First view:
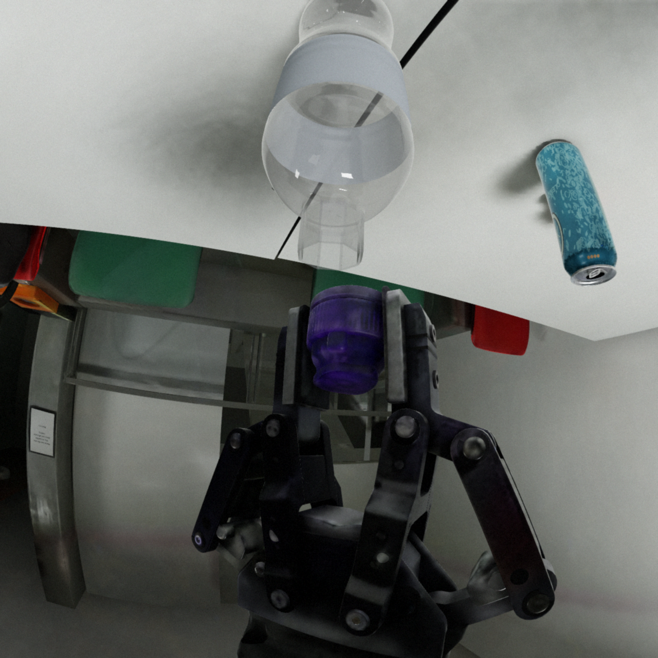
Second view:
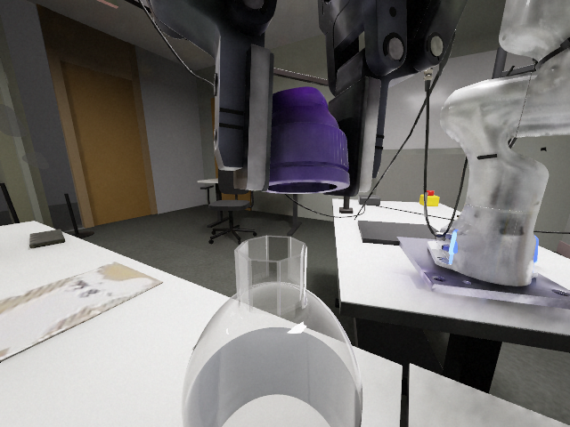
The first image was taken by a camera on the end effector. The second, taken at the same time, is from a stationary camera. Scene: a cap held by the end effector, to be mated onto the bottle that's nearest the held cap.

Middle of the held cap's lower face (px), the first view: x=354, y=310
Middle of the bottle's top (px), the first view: x=329, y=257
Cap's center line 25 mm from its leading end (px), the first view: x=348, y=374
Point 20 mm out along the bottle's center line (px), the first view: x=326, y=305
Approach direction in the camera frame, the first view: [0.06, -0.97, 0.23]
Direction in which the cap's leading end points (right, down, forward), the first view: [0.11, -0.88, 0.46]
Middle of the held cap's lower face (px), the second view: x=301, y=188
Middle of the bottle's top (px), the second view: x=271, y=246
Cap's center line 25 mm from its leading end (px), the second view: x=300, y=117
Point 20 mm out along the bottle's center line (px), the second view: x=270, y=192
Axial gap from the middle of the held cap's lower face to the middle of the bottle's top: 21.6 mm
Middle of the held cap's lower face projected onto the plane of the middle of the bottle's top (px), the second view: x=299, y=247
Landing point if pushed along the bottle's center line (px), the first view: x=356, y=257

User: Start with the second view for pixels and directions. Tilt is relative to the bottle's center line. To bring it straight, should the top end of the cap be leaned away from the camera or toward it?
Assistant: Lean it 15 degrees toward the camera.

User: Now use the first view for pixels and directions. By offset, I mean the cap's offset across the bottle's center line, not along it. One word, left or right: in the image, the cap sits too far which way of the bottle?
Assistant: right

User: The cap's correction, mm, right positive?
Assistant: -10.5 mm
